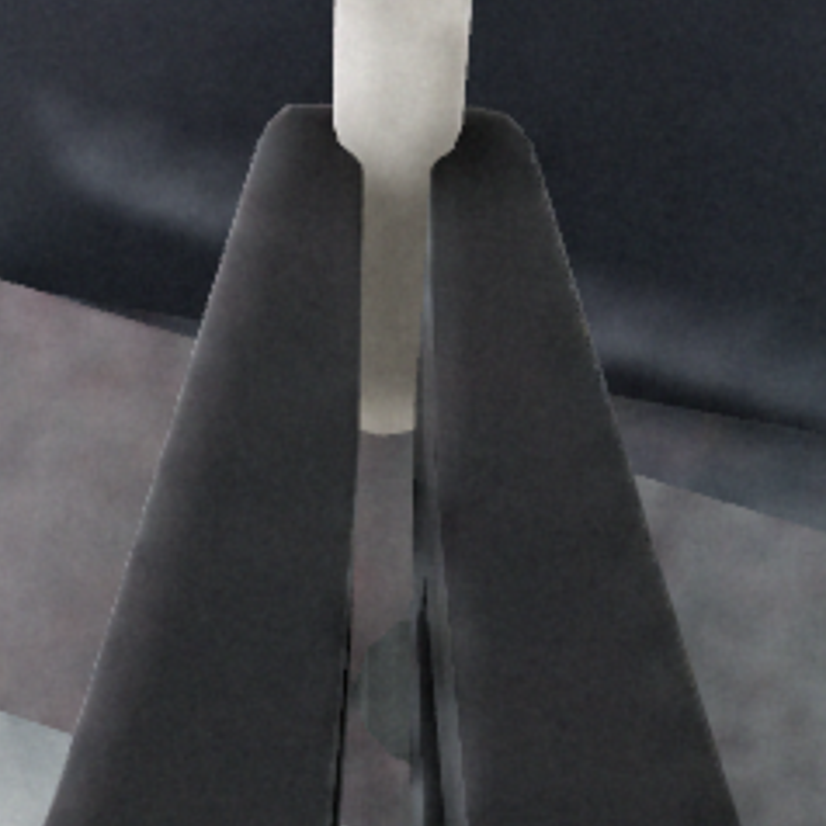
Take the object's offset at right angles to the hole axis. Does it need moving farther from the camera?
No.
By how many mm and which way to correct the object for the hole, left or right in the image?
2.7 mm right
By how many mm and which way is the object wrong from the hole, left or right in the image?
2.7 mm left
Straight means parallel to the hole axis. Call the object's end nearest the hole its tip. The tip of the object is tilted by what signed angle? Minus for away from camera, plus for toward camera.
+2°
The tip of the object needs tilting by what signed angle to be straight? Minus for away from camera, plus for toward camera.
-2°
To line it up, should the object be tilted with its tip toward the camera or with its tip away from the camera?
Tilt it 2° with its tip away from the camera.
